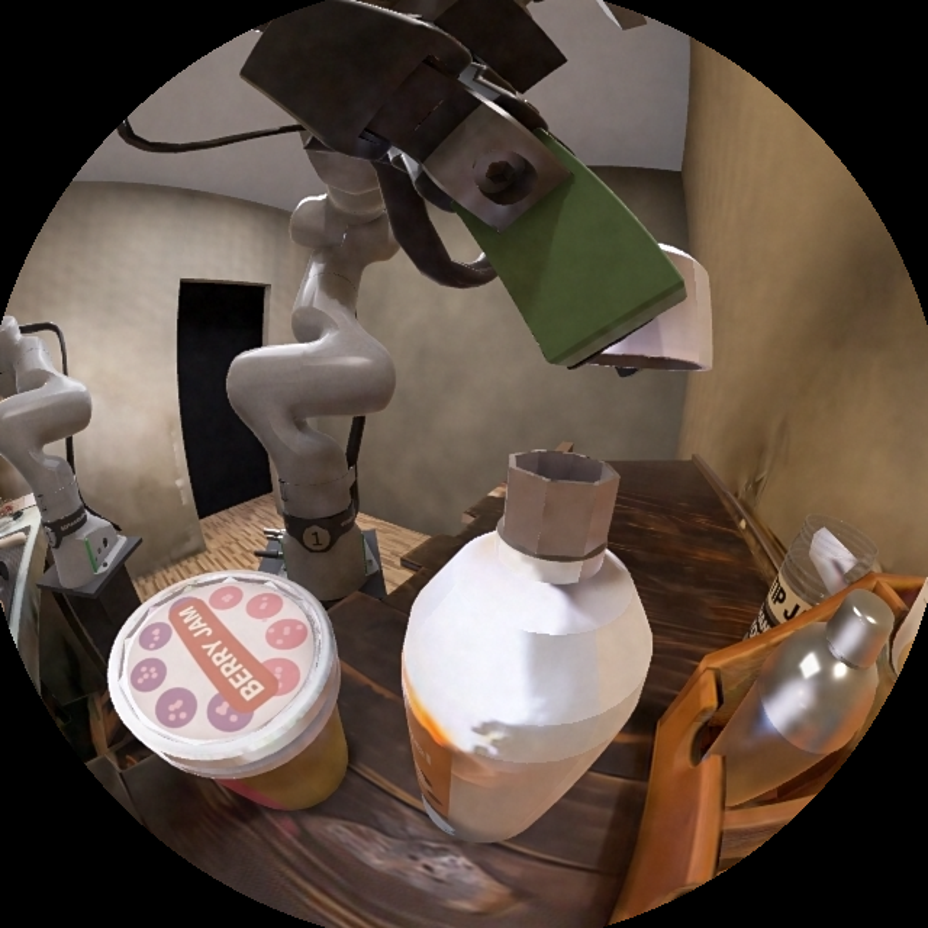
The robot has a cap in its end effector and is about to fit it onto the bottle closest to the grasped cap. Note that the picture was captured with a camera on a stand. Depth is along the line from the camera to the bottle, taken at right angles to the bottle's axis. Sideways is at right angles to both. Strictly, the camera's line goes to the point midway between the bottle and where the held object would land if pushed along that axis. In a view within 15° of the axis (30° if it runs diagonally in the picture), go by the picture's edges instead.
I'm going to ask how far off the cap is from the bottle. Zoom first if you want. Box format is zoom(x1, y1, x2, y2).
zoom(450, 200, 840, 590)
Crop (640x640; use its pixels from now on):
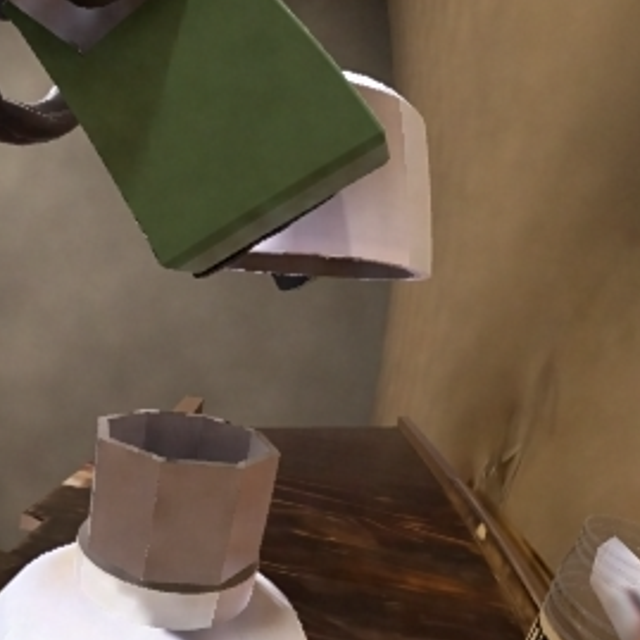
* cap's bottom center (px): (301, 267)
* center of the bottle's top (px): (186, 434)
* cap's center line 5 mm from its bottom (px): (301, 227)
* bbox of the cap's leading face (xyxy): [171, 251, 430, 281]
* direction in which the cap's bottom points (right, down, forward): [0.00, 0.97, 0.23]
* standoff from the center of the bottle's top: 25 mm
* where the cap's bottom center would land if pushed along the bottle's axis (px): (274, 460)
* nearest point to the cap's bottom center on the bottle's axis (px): (204, 257)
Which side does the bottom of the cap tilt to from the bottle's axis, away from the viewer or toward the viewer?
toward
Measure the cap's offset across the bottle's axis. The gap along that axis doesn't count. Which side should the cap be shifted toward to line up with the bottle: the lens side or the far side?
the far side
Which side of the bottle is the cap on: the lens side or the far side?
the lens side
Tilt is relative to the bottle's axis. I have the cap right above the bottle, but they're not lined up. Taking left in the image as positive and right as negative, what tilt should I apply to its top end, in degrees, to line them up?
-4°
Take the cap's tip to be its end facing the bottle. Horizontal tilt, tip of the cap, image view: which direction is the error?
Right
